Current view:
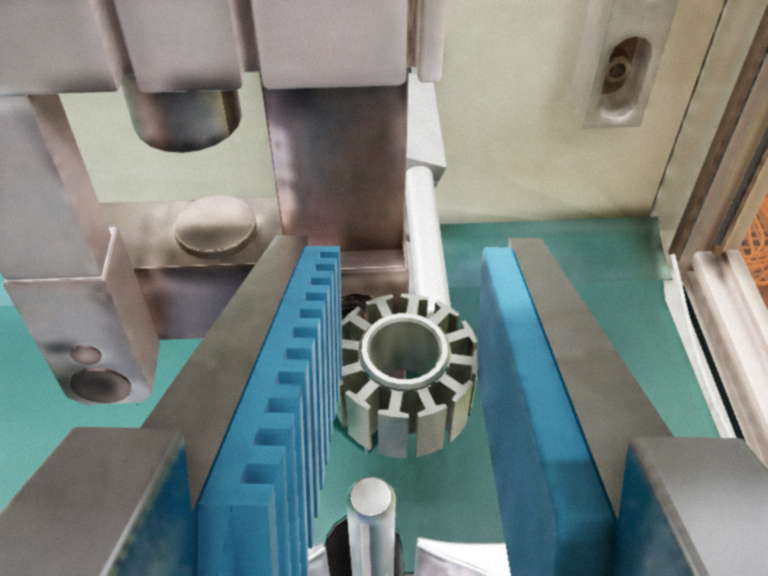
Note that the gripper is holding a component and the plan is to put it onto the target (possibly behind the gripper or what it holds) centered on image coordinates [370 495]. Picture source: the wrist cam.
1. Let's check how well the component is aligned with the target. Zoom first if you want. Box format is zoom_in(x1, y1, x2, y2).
zoom_in(240, 286, 530, 576)
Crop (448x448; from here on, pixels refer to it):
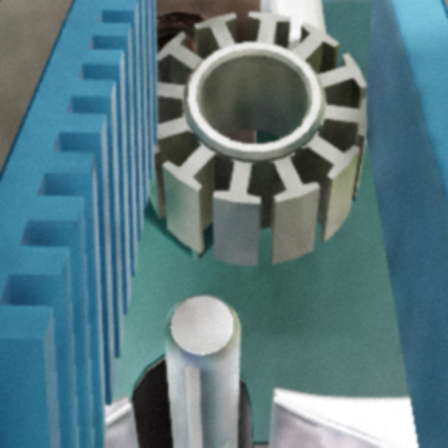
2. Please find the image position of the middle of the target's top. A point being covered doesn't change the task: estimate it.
(202, 323)
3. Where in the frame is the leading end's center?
(251, 174)
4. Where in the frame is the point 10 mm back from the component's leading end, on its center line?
(254, 105)
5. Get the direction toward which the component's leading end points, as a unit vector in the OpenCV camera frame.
[0.00, 0.63, 0.78]
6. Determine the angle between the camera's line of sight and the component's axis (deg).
31
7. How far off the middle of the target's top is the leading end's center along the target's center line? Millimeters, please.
23 mm
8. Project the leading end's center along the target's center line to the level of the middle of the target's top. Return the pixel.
(247, 304)
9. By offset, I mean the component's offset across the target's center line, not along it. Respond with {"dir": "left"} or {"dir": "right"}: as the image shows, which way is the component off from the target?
{"dir": "right"}
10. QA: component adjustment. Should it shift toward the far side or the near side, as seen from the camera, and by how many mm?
Near side, 2 mm
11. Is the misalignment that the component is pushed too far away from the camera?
Yes
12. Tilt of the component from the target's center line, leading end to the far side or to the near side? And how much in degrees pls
1 deg to the far side
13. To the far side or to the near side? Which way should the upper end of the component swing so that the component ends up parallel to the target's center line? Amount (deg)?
1 deg to the far side
